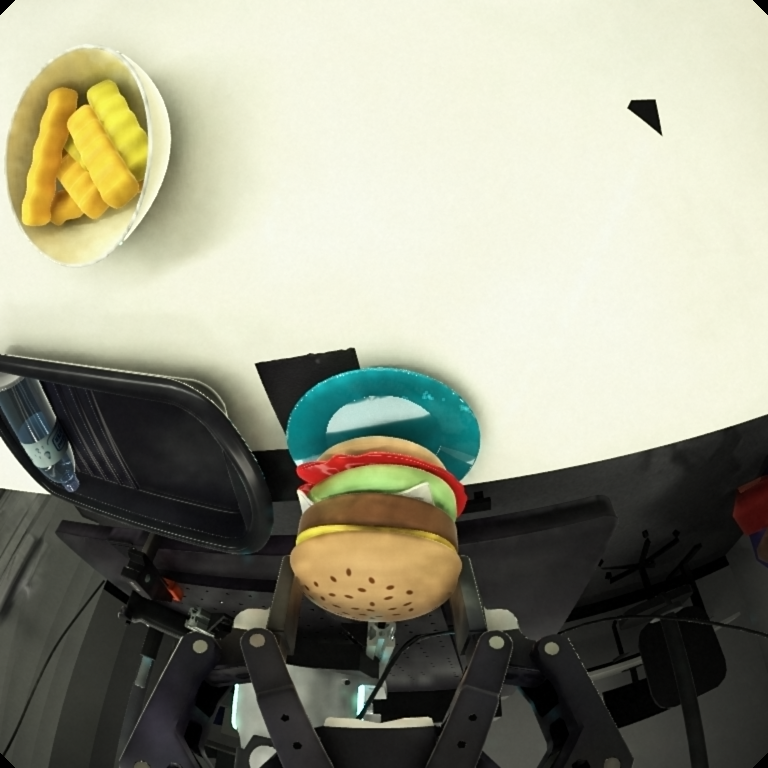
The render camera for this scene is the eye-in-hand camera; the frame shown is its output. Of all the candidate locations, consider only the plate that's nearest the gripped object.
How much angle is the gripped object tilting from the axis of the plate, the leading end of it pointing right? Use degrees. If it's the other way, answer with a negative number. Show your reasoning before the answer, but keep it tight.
Leading end at [379, 474]
50 mm back along its center line: [375, 572]
If it were straight, that would be at [374, 568]
The difference has a component of 1.5 px right
At about 2.5 px/mm, that's 1.5 / 2.5 = 0.6 mm
Its tail end leans asin(0.6 / 50) = 1° that way, so its leading end points left
Answer: -1

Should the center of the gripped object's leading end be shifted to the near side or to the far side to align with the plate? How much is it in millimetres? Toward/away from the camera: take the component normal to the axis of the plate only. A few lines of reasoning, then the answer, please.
Leading end at [379, 474], plate at [383, 449]
Gap along the axis ≈ 15.4 mm
Pushed straight in, it lands at [381, 451]
Its miss has a component of 1.3 px to the far side
Scale that way ≈ 1.34 px/mm
Offset = 1.3 / 1.34 = 1.0 mm
Answer: 1.0 mm to the near side

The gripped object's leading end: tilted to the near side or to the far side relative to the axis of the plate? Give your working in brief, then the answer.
If it were straight, the gripped object would be seen about 51° from end-on
It's seen about 55° from end-on
Its tail end leans 55 - 51 = 4° to the far side, so its leading end points to the near side
Answer: near side

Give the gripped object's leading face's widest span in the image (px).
123

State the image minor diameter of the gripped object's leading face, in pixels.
70

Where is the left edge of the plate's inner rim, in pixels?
[292, 443]

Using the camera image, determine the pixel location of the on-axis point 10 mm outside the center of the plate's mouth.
[382, 464]

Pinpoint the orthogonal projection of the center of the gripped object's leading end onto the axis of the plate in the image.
[381, 473]
